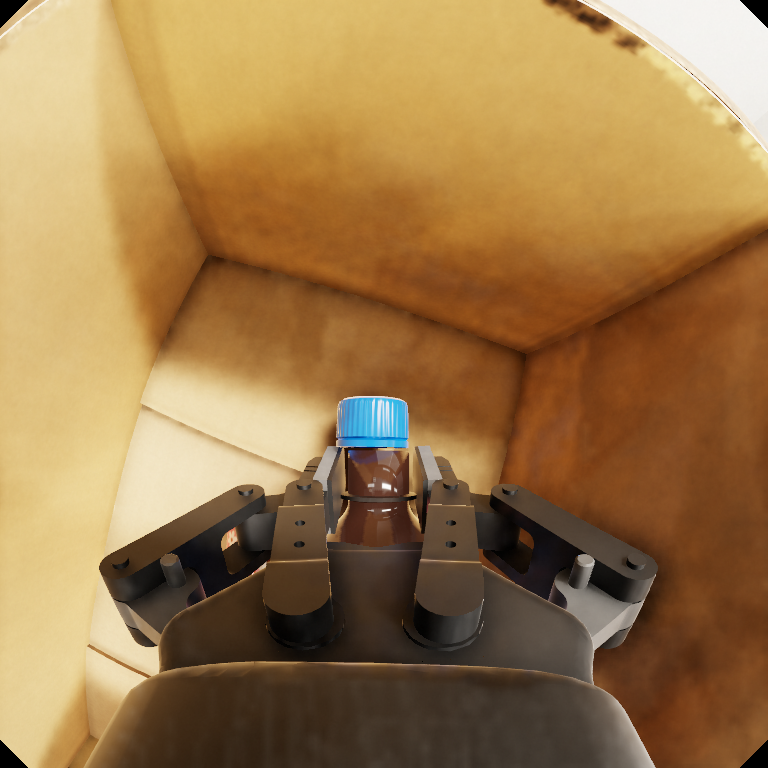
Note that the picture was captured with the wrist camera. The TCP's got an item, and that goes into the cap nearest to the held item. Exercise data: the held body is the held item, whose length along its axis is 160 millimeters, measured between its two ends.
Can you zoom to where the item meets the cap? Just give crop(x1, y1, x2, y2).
crop(300, 400, 460, 560)
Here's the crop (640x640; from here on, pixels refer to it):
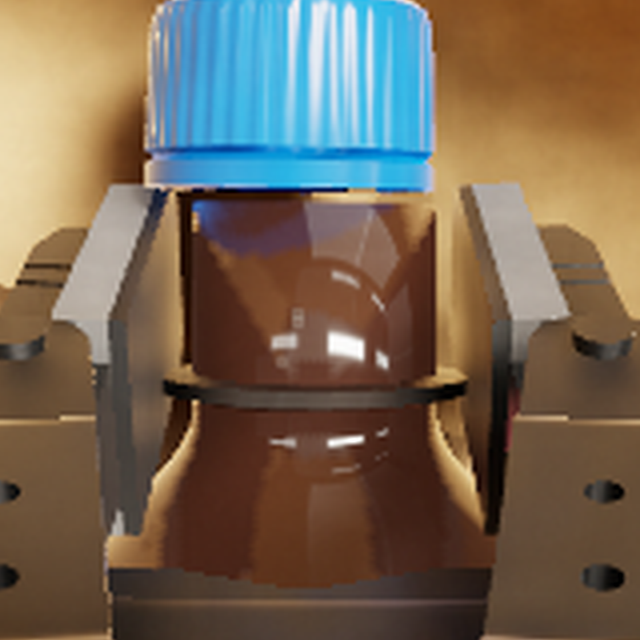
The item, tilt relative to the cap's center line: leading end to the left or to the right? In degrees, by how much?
0 degrees
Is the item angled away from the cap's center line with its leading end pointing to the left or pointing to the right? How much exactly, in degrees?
0 degrees
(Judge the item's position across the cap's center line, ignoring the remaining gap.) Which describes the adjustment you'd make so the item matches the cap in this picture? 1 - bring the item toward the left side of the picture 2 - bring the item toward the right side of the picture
1
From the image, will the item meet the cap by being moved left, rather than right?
Yes
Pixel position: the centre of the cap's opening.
(289, 190)
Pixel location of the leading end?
(315, 203)
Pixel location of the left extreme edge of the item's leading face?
(193, 202)
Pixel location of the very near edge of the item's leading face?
(316, 201)
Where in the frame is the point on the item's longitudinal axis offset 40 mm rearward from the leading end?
(313, 579)
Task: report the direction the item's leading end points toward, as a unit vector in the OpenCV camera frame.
[0.00, -0.98, 0.20]
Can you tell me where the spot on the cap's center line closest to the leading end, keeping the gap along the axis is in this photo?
(288, 203)
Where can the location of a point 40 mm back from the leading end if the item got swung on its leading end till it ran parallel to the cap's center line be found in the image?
(310, 579)
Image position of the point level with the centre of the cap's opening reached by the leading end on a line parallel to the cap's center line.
(315, 190)
